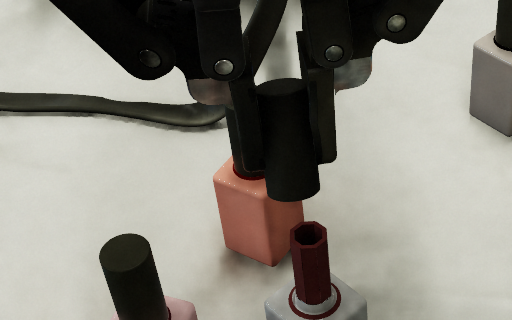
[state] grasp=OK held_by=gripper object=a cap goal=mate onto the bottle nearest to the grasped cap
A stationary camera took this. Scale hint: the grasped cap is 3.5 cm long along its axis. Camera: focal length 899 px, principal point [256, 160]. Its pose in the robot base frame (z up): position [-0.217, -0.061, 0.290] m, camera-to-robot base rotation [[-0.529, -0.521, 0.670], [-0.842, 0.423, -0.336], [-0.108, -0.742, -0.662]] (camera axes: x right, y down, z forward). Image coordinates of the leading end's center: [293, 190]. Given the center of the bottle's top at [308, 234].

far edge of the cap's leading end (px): [292, 180]
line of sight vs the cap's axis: 65.9°
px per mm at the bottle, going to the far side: 2.3
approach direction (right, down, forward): [0.11, 0.74, 0.66]
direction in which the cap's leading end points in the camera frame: [0.12, 0.92, 0.37]

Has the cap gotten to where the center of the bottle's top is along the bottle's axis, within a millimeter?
no
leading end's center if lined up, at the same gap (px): [304, 197]
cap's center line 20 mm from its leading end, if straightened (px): [288, 142]
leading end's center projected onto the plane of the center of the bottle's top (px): [297, 227]

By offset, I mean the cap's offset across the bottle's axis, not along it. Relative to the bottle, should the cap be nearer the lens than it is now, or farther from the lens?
Nearer

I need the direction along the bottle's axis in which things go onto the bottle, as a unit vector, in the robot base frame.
[0.00, 0.00, -1.00]

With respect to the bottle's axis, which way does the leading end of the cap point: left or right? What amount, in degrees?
right, 0.6°

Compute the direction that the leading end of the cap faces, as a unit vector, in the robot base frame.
[-0.30, 0.16, -0.94]

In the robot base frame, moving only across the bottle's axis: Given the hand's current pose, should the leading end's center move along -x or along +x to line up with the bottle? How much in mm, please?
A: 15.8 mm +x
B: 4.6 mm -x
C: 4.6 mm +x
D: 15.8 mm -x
B

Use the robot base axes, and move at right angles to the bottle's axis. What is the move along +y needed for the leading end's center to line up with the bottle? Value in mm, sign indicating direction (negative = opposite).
-1.0

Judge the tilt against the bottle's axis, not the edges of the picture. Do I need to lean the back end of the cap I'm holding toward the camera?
Yes.

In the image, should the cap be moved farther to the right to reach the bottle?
Yes

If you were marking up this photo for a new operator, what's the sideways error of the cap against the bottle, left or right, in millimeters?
Left, 3.1 mm
